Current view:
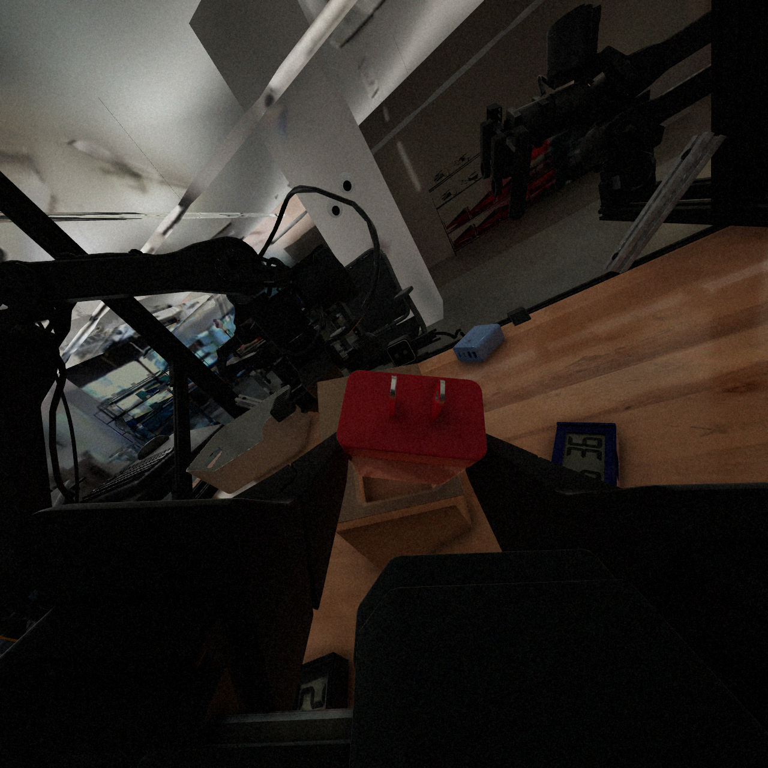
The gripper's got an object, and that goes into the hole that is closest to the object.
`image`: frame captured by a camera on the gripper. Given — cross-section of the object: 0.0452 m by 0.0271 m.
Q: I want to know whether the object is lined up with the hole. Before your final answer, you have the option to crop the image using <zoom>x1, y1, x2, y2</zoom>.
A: <zoom>320, 310, 550, 540</zoom>
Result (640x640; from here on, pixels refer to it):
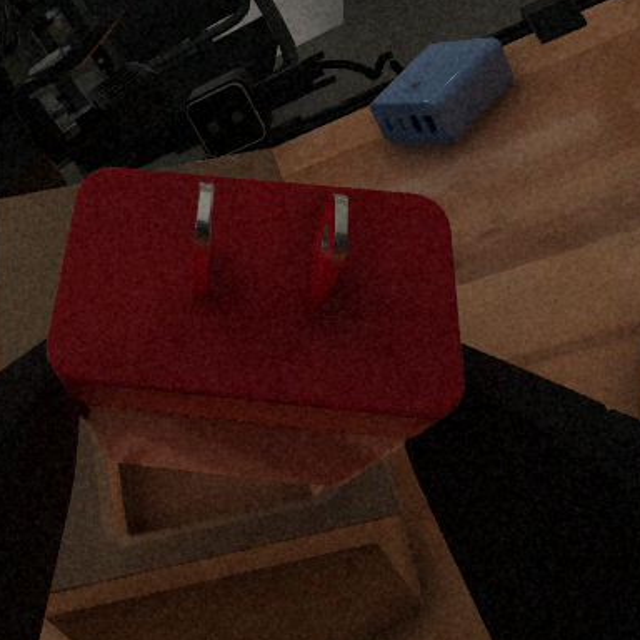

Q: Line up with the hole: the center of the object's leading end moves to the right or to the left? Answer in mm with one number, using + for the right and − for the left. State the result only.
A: -4.2

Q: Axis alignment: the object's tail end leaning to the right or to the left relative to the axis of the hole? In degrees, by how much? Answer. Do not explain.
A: 2.9 deg right

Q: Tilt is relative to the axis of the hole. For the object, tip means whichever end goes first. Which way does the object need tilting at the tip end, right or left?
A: Right

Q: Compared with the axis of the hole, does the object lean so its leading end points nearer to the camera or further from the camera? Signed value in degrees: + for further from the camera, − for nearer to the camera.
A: 6.5

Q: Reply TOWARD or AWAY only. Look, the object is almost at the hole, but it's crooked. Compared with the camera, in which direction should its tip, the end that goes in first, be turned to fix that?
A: TOWARD

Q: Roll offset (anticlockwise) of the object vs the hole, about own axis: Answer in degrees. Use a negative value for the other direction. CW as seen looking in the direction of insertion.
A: -17.3

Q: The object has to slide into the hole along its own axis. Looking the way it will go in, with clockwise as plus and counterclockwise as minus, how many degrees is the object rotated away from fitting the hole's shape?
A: +17.3°

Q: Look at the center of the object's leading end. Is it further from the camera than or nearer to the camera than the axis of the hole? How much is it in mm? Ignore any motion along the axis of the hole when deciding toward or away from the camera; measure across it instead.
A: 0.9 mm nearer

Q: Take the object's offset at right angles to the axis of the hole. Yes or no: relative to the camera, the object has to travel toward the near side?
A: No
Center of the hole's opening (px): (210, 448)
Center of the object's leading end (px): (229, 397)
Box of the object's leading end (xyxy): [95, 314, 355, 490]
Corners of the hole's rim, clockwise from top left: (100, 408), (293, 368), (331, 492), (117, 539)
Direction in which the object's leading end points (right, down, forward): [0.01, 0.48, 0.88]
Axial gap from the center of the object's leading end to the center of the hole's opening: 35.0 mm
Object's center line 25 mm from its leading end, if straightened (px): (229, 339)
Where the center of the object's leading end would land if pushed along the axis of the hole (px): (229, 452)
